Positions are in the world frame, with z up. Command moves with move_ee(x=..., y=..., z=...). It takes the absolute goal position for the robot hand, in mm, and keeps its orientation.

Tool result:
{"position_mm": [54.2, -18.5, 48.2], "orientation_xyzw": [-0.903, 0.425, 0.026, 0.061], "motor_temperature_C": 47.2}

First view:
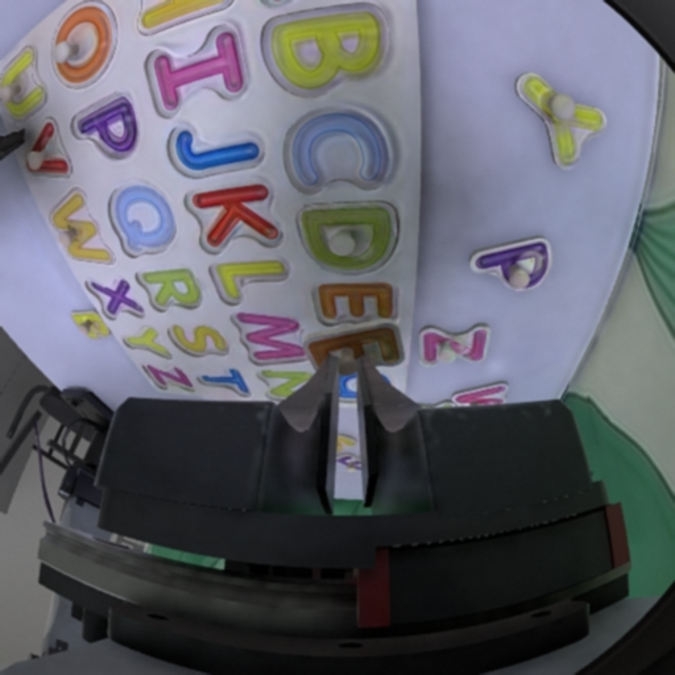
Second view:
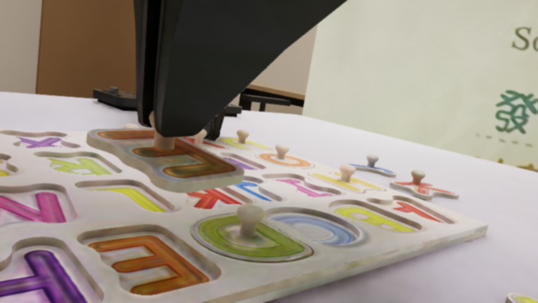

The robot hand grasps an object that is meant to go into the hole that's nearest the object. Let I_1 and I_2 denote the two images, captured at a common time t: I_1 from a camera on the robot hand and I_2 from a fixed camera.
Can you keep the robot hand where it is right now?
move_ee(x=54.2, y=-18.5, z=48.2)
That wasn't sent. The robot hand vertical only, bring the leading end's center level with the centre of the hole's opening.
move_ee(x=54.2, y=-18.5, z=17.1)
